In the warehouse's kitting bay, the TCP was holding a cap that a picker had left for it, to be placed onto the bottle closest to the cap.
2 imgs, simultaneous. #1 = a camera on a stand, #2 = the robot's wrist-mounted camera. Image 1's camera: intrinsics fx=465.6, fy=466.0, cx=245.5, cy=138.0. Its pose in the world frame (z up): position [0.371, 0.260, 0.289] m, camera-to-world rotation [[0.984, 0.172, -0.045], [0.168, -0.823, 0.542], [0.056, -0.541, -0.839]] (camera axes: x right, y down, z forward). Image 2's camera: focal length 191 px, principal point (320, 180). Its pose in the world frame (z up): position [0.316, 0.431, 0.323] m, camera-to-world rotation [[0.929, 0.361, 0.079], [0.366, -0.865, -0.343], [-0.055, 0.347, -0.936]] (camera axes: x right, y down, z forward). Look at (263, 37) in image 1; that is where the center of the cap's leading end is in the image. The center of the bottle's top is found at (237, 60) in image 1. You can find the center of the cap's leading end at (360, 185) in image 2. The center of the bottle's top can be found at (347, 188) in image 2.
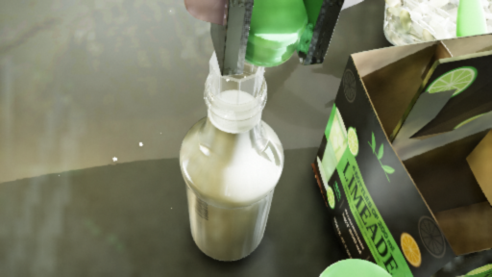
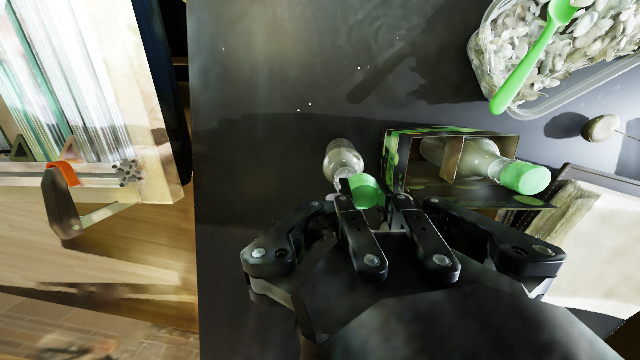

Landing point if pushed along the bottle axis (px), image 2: (359, 183)
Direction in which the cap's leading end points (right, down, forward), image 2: [0.01, -0.54, 0.84]
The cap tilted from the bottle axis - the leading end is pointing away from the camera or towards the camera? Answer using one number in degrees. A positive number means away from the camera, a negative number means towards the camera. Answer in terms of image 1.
12
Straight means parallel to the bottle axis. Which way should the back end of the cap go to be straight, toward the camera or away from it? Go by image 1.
Away from the camera, by 12°.
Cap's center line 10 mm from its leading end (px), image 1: (268, 21)
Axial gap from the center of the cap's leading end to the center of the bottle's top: 4.7 mm
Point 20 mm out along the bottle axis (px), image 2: (349, 198)
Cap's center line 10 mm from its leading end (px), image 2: (362, 192)
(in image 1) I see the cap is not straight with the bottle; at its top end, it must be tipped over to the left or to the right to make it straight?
It must be tipped to the left.
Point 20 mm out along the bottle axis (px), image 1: (240, 19)
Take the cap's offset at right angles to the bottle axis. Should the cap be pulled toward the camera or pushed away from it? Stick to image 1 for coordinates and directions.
pulled
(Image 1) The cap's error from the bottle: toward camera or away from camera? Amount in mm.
Away from camera, 8.2 mm.
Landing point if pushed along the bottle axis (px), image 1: (262, 46)
